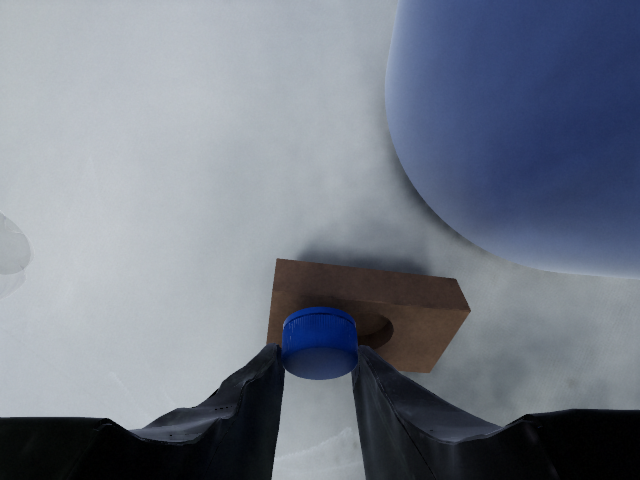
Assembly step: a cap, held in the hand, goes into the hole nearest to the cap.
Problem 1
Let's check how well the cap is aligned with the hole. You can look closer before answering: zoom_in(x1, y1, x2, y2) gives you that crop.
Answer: zoom_in(160, 130, 470, 440)
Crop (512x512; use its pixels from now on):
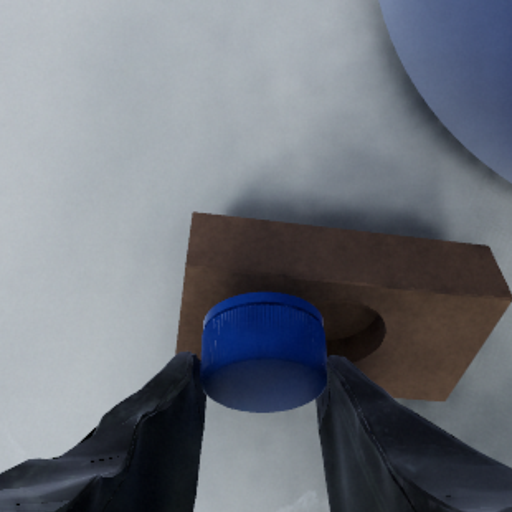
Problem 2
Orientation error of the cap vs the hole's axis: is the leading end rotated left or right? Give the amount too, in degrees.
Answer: Right, 1°
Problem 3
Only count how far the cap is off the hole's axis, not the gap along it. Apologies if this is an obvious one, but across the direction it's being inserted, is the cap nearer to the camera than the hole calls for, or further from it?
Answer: nearer
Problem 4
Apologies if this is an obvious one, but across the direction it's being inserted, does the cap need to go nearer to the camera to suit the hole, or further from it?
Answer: further
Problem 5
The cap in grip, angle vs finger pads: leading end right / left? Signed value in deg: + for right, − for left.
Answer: 0
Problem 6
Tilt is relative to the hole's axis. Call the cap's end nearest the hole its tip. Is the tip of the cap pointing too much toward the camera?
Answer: Yes
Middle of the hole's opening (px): (332, 335)
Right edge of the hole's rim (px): (386, 331)
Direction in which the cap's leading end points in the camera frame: [-0.01, -0.70, 0.71]
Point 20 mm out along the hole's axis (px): (341, 400)
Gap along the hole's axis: 1.23 cm
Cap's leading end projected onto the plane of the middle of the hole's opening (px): (262, 287)
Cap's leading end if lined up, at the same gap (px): (337, 373)
